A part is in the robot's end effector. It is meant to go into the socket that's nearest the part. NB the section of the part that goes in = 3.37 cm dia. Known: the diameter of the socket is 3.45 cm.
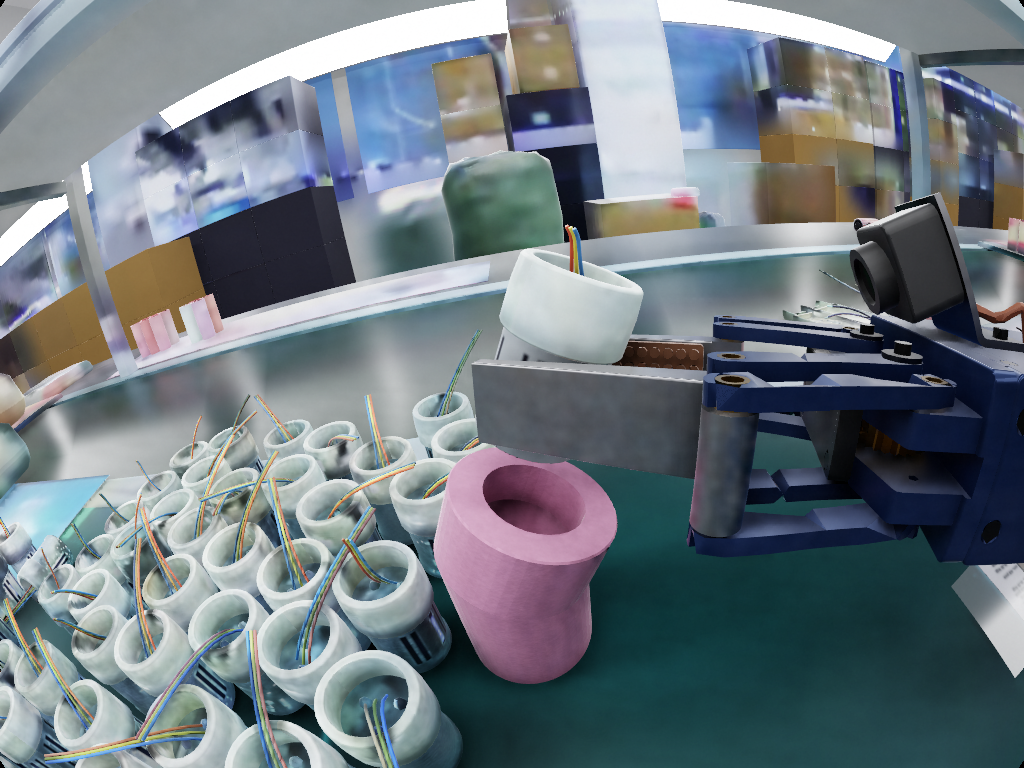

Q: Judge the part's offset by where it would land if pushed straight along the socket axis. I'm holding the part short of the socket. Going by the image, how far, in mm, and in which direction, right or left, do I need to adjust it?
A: 8.8 mm, right
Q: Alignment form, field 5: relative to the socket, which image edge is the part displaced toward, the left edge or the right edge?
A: Left edge
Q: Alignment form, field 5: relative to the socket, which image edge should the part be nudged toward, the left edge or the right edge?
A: Right edge
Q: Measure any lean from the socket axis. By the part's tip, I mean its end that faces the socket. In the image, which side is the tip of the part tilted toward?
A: Left
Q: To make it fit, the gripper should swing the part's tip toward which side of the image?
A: Right
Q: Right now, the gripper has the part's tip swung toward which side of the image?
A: Left
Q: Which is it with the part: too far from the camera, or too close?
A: Too far from the camera, 4.7 mm.
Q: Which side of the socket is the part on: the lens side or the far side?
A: the far side
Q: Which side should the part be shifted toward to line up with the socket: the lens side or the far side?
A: the lens side
